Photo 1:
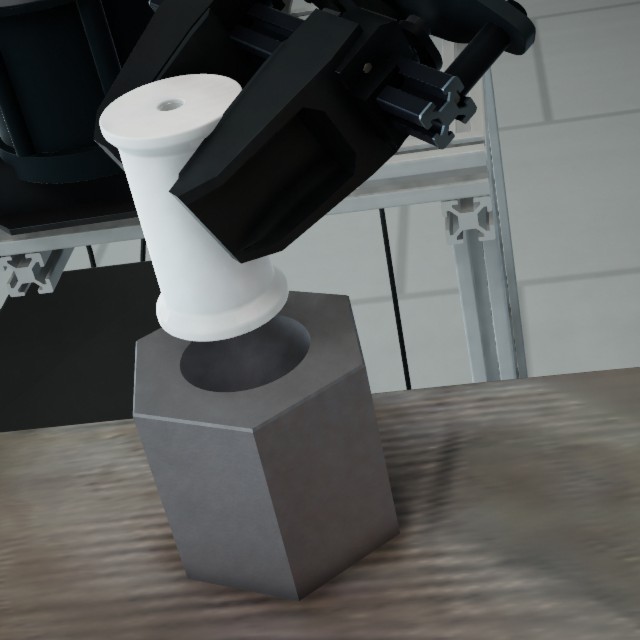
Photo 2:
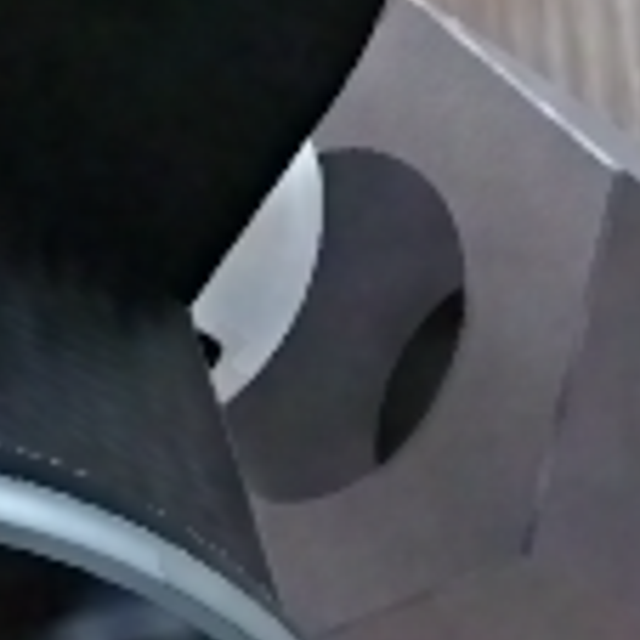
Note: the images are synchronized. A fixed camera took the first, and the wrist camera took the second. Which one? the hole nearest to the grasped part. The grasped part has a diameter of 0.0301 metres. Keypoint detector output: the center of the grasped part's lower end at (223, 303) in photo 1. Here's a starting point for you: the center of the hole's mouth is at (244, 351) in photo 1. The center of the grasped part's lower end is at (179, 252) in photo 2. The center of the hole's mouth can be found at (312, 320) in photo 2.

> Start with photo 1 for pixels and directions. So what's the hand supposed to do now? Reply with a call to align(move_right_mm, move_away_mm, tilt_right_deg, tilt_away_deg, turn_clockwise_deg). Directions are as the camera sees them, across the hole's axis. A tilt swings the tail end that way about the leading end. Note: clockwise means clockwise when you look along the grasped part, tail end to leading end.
align(1.8, 1.4, 0, 1, 0)
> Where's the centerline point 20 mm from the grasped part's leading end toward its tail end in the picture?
(203, 226)
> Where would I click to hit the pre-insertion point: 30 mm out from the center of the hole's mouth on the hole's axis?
(215, 240)
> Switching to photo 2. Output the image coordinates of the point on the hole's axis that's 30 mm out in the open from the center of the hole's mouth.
(68, 197)
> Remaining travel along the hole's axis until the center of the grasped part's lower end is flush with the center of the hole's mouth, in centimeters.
1.50 cm
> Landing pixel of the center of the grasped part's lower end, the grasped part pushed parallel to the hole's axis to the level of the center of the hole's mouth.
(294, 310)
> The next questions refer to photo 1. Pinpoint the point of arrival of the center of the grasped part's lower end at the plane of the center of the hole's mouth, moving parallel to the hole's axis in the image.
(238, 356)
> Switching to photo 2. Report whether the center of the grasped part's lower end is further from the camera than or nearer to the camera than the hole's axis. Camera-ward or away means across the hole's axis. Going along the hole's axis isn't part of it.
Further
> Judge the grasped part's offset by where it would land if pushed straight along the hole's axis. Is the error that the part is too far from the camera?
Yes
